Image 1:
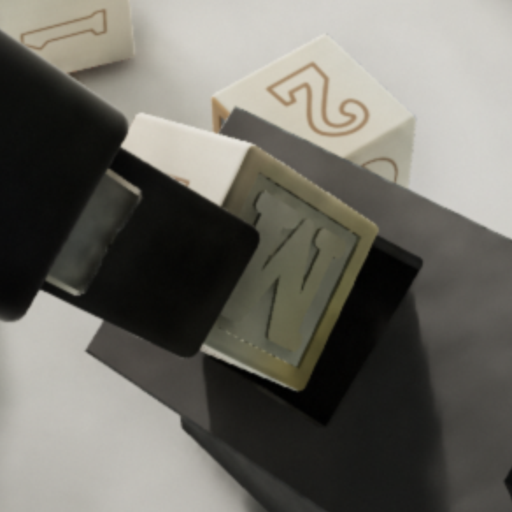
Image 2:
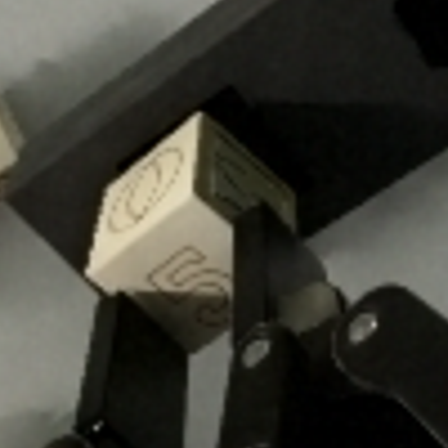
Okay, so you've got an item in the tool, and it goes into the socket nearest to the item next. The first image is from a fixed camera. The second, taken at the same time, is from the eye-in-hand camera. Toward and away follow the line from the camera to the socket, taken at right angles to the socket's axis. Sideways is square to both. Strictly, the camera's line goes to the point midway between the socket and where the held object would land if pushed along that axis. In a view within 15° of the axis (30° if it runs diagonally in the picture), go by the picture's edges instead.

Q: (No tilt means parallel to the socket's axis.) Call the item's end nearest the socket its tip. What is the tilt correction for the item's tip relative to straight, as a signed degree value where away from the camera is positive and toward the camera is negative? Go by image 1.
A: +5.2°
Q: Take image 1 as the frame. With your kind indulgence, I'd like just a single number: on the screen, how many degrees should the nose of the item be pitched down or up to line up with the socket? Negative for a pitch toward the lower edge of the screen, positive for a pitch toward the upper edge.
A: -2.5°
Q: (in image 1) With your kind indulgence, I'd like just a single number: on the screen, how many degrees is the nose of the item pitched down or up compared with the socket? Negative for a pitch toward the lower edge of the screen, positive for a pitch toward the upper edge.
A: +2.5°
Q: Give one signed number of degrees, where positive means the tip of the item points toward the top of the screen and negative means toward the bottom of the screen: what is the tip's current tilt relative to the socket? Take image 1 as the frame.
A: 2.5
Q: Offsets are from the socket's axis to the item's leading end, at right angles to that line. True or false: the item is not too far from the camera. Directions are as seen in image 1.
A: False
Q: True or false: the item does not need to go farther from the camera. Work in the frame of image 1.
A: True
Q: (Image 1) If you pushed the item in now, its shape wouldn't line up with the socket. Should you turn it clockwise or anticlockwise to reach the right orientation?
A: Turn it clockwise.
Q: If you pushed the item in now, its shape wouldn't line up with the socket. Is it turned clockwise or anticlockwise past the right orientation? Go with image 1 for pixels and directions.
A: It's turned anticlockwise past it.
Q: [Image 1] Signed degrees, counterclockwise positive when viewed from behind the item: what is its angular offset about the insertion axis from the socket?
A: +6.3
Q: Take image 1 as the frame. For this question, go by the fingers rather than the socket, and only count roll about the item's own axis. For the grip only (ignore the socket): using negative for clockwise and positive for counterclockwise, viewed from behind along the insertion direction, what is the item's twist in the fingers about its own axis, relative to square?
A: 6.9°
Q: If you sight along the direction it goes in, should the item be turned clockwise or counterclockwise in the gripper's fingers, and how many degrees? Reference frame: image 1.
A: Clockwise, 6.9 degrees
